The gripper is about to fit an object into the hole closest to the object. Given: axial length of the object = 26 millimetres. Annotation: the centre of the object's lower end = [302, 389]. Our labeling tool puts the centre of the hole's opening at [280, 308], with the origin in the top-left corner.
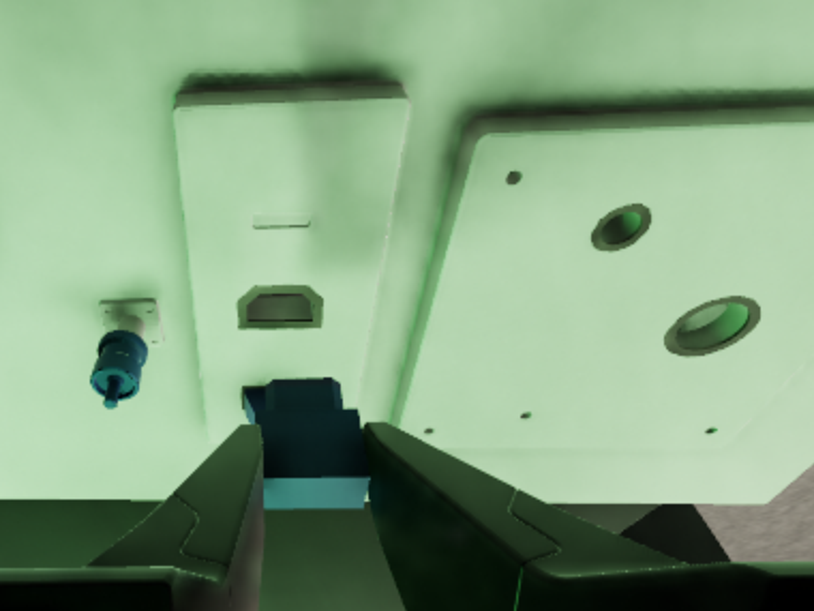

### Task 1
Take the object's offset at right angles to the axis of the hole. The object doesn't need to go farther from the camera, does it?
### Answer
Yes, it does.

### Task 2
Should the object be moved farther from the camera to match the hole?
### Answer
Yes

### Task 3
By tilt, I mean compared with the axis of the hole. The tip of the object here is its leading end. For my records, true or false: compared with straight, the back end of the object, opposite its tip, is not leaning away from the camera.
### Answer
False

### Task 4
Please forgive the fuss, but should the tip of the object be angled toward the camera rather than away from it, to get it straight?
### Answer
No
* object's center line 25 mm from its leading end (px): [311, 488]
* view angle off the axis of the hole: 39°
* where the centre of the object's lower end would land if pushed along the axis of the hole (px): [293, 299]
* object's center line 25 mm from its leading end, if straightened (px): [311, 484]
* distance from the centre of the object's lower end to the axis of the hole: 4.6 mm
